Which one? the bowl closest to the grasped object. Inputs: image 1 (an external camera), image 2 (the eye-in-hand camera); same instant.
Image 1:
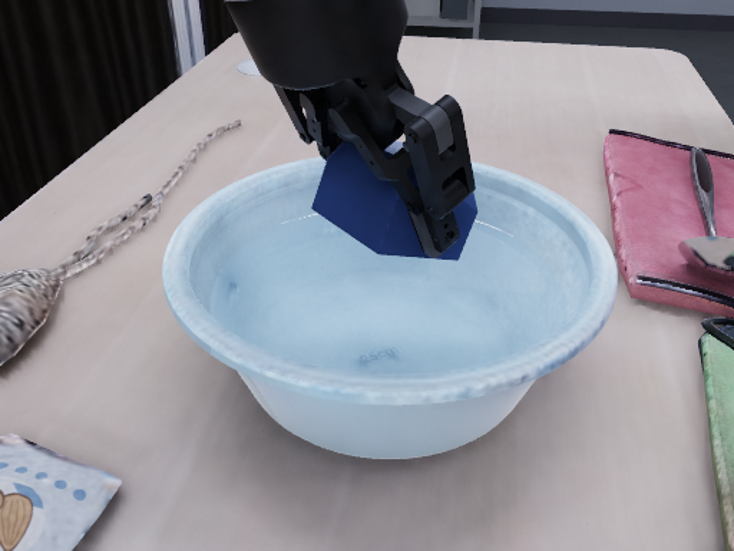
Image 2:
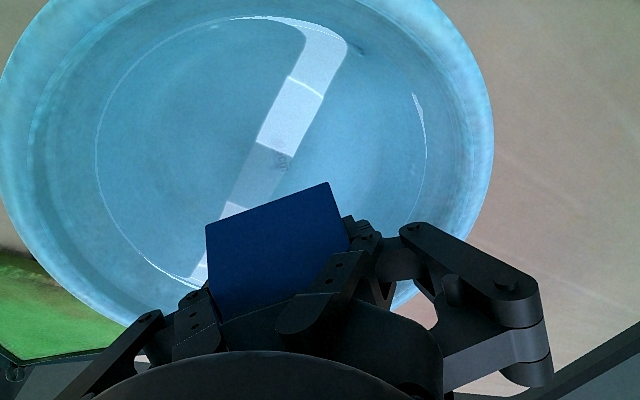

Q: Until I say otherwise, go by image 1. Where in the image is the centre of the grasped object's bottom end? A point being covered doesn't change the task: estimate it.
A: (384, 235)
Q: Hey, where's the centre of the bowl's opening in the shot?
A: (388, 259)
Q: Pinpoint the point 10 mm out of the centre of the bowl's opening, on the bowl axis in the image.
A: (388, 245)
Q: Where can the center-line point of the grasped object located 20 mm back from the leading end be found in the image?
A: (396, 203)
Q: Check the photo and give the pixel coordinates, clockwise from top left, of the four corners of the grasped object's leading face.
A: (310, 208), (390, 217), (458, 261), (378, 256)
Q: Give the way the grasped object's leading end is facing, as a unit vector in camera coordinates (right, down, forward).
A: [-0.32, 0.89, 0.31]
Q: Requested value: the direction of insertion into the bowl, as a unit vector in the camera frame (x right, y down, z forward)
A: [0.00, 0.83, 0.55]
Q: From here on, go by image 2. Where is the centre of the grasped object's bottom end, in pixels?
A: (284, 230)
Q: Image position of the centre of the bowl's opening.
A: (279, 215)
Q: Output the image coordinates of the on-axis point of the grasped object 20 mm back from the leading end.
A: (292, 262)
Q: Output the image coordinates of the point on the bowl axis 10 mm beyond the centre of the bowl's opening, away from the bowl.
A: (280, 226)
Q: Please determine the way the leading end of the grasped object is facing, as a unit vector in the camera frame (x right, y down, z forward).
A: [-0.26, -0.82, 0.52]
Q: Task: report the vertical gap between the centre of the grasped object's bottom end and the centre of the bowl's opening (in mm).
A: 16.3
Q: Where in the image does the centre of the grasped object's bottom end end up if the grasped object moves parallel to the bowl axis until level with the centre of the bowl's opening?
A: (283, 213)
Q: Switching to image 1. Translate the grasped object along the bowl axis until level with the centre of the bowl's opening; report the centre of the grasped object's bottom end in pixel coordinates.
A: (384, 258)
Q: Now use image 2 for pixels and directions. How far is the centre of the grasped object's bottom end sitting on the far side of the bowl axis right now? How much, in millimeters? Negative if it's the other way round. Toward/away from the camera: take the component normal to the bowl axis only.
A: -1.8
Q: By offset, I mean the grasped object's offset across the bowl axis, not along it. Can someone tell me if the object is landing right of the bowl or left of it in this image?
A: It's landing right of it.
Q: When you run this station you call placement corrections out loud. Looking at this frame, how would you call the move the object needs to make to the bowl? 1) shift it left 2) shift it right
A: 1
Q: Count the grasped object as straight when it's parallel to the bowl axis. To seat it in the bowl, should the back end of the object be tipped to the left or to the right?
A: left
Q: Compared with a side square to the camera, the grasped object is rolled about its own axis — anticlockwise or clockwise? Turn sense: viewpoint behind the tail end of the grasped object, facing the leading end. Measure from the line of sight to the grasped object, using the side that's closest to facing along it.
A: anticlockwise
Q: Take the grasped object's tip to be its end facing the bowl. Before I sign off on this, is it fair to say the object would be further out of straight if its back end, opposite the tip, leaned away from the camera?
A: Yes
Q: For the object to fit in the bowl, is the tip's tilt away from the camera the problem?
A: No
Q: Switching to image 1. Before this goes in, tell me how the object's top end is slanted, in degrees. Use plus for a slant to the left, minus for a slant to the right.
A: -18°
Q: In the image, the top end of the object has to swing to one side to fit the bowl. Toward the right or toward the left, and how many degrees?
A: Toward the left, 18°
